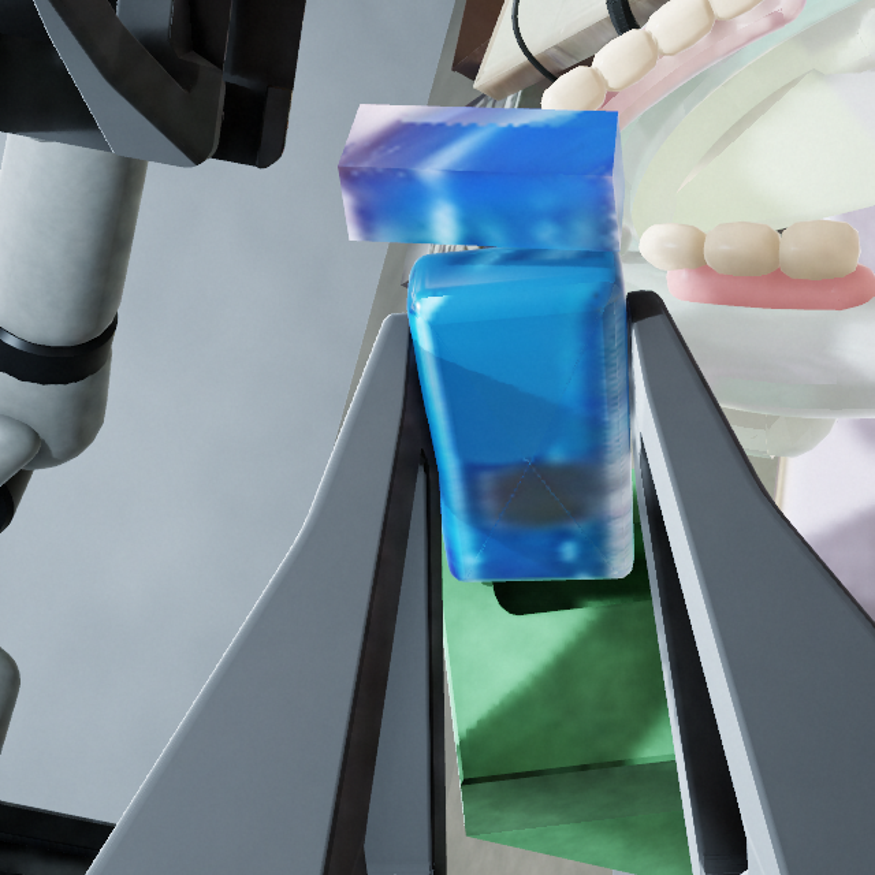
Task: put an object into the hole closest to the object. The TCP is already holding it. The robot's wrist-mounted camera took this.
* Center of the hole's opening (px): (588, 566)
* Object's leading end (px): (539, 556)
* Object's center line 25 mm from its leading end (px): (538, 443)
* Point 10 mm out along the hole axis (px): (593, 526)
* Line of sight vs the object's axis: 33°
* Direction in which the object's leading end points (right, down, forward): [0.08, 0.64, 0.76]
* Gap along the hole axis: 2.0 mm
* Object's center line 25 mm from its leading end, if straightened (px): (543, 444)
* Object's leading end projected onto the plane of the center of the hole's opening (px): (539, 564)
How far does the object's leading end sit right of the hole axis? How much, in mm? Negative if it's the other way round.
-6.9
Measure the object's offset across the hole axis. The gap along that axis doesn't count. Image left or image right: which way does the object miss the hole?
Image left
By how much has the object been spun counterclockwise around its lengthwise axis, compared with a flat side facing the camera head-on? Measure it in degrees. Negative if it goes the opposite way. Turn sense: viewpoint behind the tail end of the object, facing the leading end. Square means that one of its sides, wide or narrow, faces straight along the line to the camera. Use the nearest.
1
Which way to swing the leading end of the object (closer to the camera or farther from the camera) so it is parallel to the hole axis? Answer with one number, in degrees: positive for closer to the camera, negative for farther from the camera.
0
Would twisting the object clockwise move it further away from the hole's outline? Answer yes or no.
Yes
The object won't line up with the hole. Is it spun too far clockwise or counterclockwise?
It's spun 8° too far clockwise.
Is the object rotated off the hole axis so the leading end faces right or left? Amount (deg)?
1° right
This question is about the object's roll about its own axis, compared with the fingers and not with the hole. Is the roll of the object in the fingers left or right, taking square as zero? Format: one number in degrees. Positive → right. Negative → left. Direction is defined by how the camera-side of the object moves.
-1
